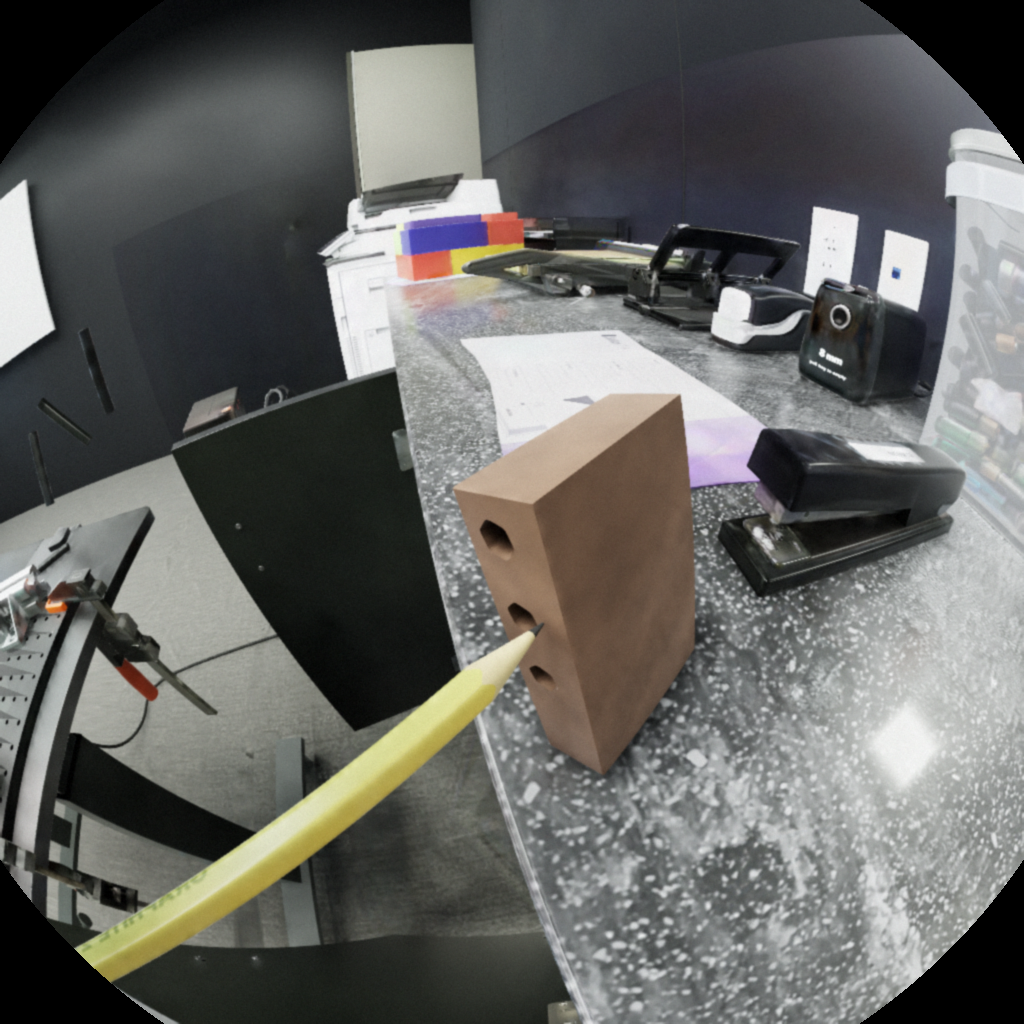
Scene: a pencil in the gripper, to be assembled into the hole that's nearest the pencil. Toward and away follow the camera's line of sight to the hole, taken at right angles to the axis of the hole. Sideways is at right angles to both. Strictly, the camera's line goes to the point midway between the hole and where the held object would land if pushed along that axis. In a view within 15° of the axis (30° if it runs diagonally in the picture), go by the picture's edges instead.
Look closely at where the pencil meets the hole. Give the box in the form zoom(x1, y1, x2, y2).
zoom(400, 480, 660, 740)
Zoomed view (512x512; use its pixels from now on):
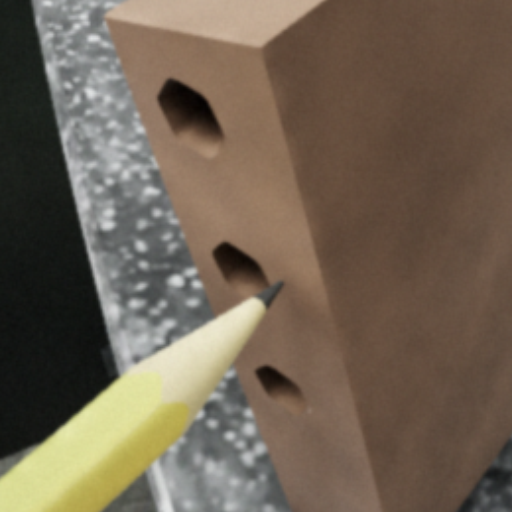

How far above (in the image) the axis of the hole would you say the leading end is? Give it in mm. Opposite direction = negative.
-3.1

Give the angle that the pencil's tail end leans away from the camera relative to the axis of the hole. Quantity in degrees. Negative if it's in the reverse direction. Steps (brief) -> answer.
Leading end at (281,282)
20 mm back along its center line: (127,427)
If it were straight, that would be at (122,430)
The difference has a component of 4.9 px toward the camera
At about 2.72 px/mm, that's 4.9 / 2.72 = 1.8 mm
Its tail end leans asin(1.8 / 20) = 5° that way, so its leading end points away from the camera
Answer: -5

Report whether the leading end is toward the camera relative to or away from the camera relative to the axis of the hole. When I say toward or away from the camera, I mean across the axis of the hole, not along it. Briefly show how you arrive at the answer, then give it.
Leading end at (281,282), hole at (242,274)
Gap along the axis ≈ 0.3 mm
Pushed straight in, it lands at (284,280)
Its miss has a component of 25.6 px toward the camera
Scale that way ≈ 4.75 px/mm
Offset = 25.6 / 4.75 = 5.4 mm
Answer: Toward

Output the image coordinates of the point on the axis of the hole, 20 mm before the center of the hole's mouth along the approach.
(90,409)

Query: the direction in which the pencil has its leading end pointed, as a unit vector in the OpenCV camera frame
[0.64, -0.44, 0.62]
